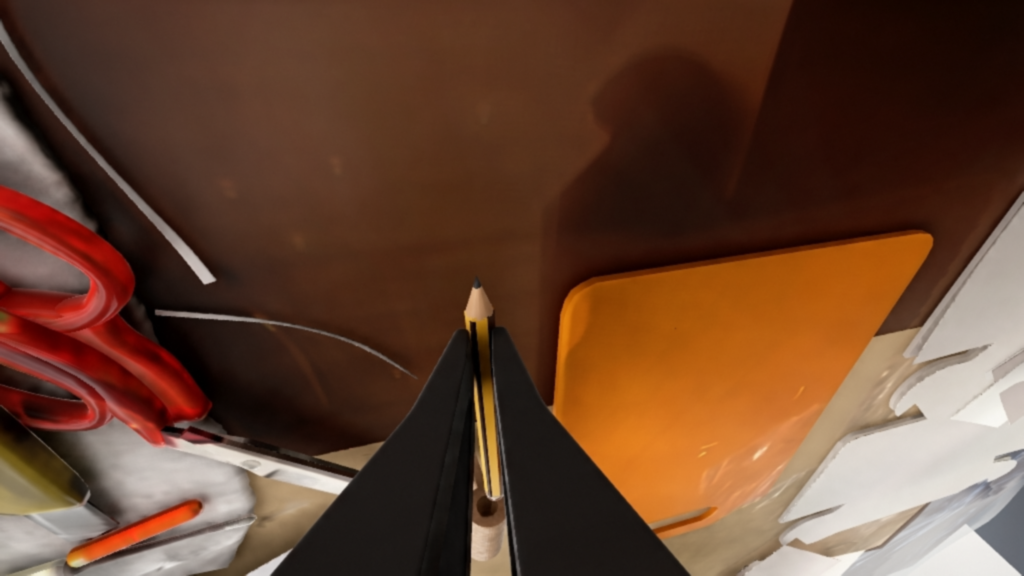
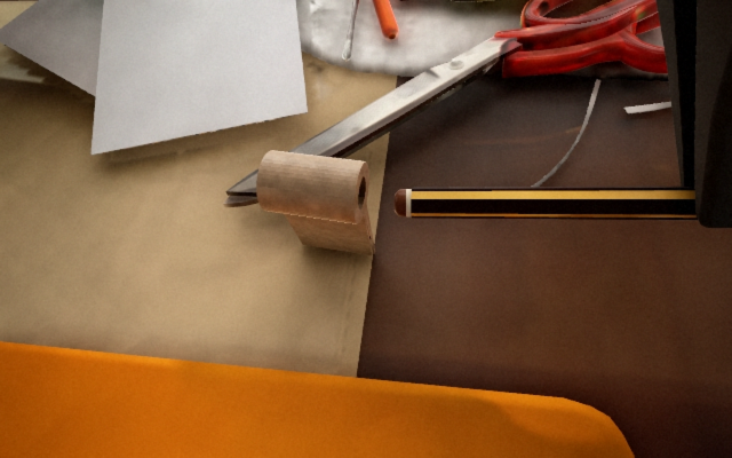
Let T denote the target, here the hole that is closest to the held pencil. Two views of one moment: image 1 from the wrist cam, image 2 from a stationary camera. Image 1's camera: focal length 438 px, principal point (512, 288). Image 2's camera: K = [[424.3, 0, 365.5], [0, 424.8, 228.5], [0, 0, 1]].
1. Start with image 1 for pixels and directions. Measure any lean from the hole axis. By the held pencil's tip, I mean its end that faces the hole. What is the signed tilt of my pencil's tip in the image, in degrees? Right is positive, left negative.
6°

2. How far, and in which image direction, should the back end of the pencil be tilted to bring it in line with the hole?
6° to the right

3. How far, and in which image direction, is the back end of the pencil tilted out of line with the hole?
6° to the left

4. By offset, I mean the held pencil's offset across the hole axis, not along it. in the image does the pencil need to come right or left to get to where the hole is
left

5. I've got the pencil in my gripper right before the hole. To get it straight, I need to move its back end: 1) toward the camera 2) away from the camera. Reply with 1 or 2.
2
